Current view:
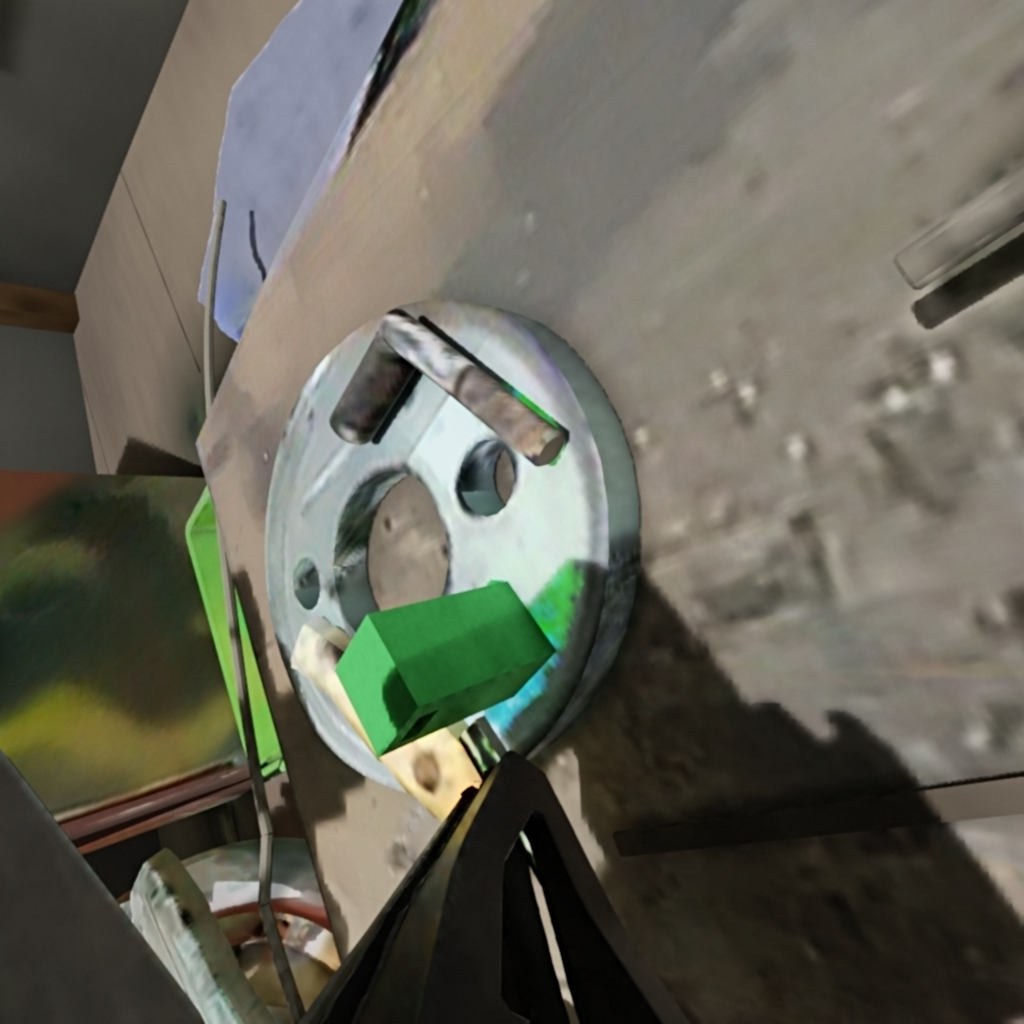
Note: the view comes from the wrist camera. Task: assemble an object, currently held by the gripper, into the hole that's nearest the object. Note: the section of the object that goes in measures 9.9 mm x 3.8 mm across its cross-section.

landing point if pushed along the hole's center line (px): (462, 711)
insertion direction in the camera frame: [-0.54, -0.72, 0.43]
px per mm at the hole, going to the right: 4.5
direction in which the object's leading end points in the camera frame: [-0.55, -0.72, 0.43]
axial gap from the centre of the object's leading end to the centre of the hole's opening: 4.5 mm
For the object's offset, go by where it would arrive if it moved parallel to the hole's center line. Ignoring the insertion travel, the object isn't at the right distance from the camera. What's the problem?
It's too far from the camera.
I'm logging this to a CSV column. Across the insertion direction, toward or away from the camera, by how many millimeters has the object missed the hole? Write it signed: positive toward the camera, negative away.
-11.1
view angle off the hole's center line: 76.0 degrees
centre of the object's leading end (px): (471, 726)
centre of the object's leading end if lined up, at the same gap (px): (428, 743)
